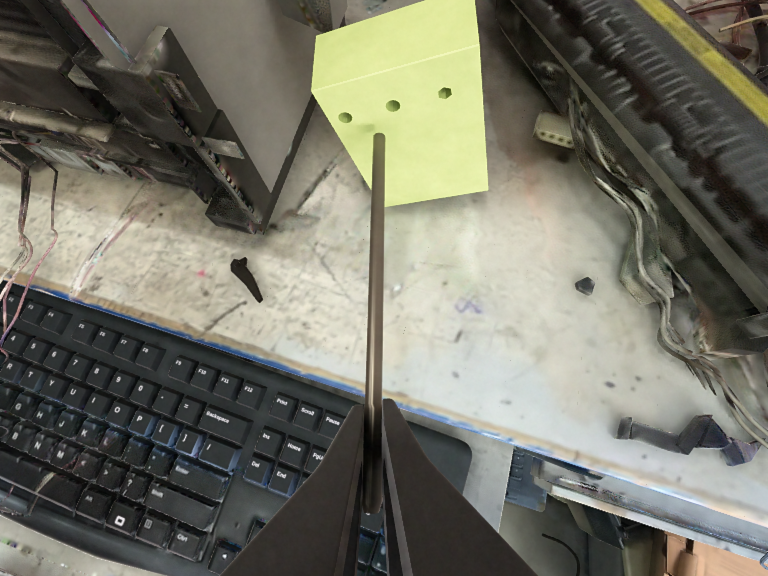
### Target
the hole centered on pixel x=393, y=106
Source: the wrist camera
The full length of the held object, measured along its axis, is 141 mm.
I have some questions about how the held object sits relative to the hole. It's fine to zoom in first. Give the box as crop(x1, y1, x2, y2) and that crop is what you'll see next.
crop(280, 70, 410, 200)
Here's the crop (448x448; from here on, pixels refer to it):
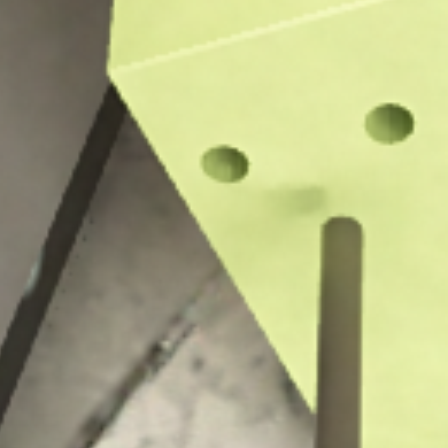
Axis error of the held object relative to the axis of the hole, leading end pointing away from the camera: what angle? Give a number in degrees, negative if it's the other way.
4
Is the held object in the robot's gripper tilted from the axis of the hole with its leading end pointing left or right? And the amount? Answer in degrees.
0°
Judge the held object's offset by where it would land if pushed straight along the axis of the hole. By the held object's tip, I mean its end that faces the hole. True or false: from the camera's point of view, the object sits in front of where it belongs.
False
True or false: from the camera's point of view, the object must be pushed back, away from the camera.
False
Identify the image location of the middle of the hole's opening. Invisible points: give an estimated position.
x=389, y=124
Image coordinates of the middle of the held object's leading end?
x=342, y=232
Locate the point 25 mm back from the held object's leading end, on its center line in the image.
x=338, y=391
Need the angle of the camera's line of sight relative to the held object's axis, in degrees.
45°
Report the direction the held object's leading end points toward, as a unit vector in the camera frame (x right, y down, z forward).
[0.01, -0.92, 0.38]
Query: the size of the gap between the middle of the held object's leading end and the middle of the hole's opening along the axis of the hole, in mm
8 mm
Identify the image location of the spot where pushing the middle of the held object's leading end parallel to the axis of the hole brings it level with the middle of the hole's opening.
x=342, y=183
